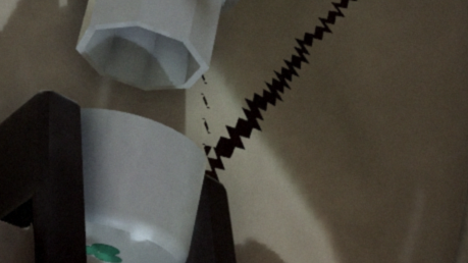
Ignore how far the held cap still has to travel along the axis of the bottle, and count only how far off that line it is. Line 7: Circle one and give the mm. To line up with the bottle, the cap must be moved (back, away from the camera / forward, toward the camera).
Forward, toward the camera, 2 mm
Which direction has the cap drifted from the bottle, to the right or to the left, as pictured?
It has drifted to the right.
